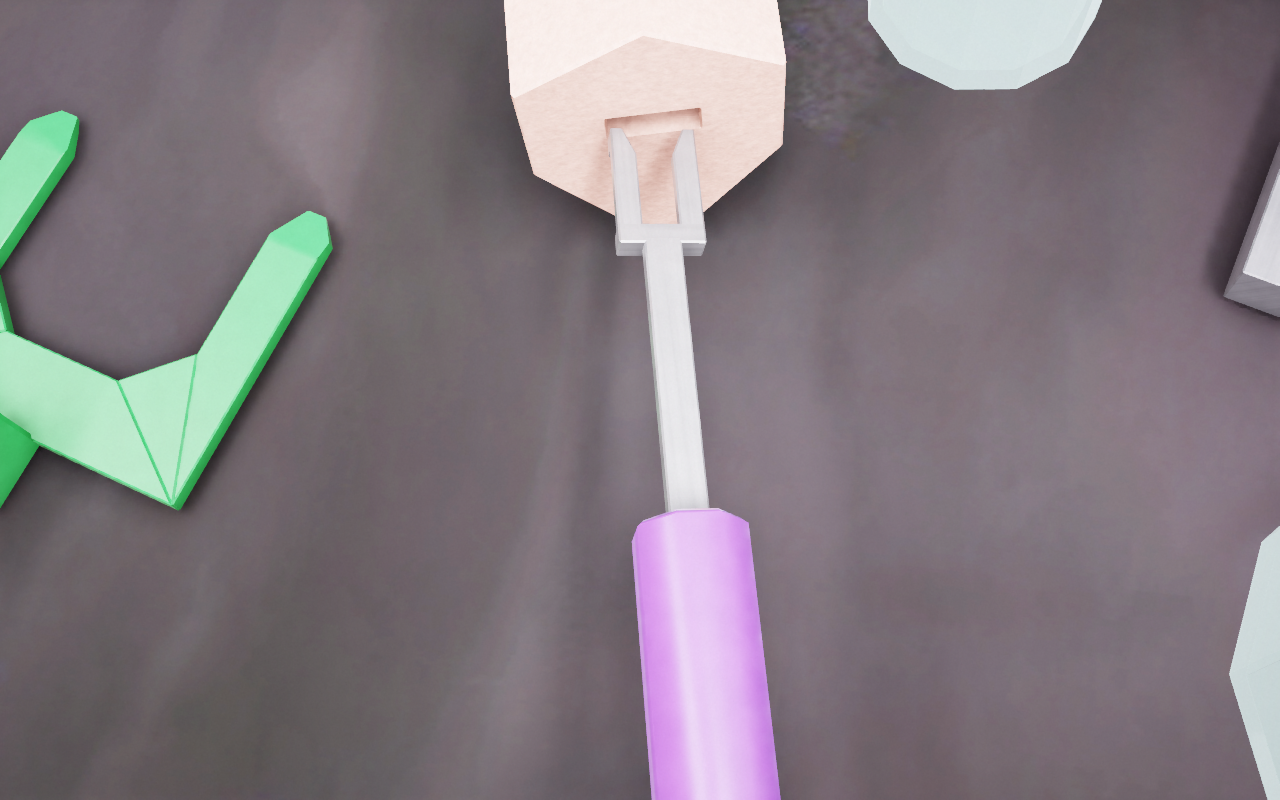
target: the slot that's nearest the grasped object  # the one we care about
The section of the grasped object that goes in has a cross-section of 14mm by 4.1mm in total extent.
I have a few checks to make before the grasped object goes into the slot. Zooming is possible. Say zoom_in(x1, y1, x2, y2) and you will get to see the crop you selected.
zoom_in(400, 10, 860, 470)
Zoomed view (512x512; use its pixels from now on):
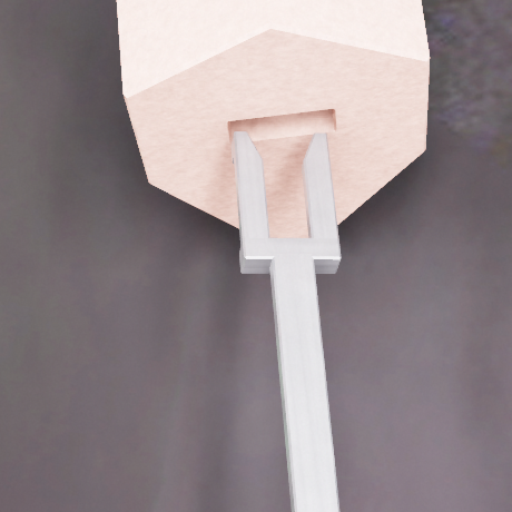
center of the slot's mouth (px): (282, 126)
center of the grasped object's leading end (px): (278, 139)
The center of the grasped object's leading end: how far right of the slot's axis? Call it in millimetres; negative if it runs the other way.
-1
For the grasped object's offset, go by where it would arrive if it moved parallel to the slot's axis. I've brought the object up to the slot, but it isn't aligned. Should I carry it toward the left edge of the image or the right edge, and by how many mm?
The right edge, 1 mm
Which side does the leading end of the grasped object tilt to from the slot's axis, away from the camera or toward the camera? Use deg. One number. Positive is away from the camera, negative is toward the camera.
5
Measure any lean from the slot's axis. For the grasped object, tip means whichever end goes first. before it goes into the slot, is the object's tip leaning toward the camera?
no
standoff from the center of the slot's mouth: 2 mm
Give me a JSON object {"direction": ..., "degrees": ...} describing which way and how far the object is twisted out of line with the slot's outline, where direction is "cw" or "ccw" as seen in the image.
{"direction": "cw", "degrees": 12}
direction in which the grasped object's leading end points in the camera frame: [-0.08, -0.90, 0.42]
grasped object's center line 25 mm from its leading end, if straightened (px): (295, 290)
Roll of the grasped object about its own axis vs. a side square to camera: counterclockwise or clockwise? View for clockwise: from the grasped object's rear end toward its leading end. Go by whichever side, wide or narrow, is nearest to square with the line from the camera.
clockwise
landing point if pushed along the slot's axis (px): (277, 126)
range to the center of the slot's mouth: 23.6 cm
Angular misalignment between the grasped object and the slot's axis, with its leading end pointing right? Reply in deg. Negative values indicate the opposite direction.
1
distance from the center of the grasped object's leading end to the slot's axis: 1 mm
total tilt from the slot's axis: 5°
